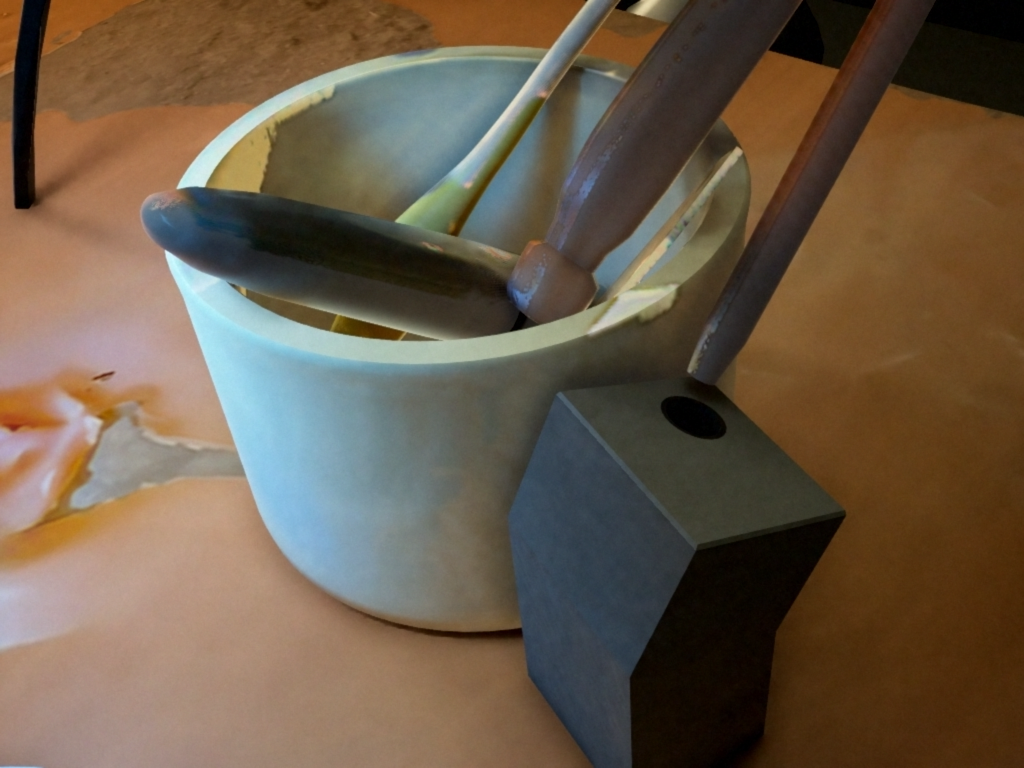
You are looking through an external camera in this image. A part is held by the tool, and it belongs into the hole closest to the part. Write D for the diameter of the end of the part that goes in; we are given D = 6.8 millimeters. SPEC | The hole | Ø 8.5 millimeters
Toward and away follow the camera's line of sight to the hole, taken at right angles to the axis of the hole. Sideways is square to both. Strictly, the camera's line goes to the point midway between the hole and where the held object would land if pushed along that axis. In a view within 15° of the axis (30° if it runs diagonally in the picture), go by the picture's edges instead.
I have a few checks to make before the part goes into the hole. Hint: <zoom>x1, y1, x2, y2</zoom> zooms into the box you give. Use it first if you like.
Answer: <zoom>520, 270, 820, 570</zoom>
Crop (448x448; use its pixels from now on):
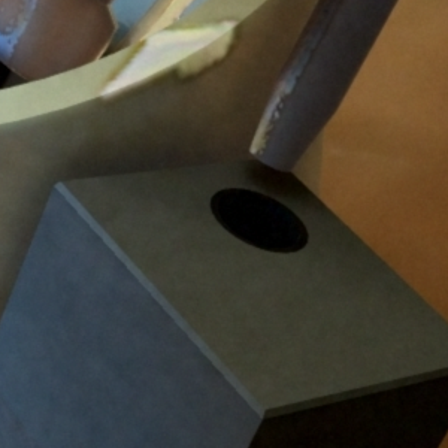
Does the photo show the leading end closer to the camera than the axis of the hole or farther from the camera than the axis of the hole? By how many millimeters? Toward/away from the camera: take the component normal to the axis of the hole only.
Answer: 8.1 mm farther
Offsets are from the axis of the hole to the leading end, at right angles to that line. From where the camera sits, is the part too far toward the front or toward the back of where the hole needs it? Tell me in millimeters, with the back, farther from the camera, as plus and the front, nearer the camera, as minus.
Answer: +8.1 mm
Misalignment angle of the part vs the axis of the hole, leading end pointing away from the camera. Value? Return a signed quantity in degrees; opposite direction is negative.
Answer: -11.1
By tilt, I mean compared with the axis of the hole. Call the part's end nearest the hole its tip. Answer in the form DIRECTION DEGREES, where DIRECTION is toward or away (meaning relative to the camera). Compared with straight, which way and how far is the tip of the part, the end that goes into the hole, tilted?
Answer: toward 11.1
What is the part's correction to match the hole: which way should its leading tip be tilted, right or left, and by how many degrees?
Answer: Right, 2.9 degrees
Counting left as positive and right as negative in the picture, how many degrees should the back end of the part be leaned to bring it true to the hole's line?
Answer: 2.9°
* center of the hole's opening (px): x=259, y=220
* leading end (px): x=271, y=159
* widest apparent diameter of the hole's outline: 88 px
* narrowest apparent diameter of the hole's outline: 43 px
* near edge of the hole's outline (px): x=250, y=239
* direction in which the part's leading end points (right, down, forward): [-0.40, 0.84, 0.36]
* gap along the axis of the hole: 2.4 mm
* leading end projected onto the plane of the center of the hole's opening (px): x=262, y=178
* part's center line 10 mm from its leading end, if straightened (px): x=309, y=78
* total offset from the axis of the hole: 8.2 mm
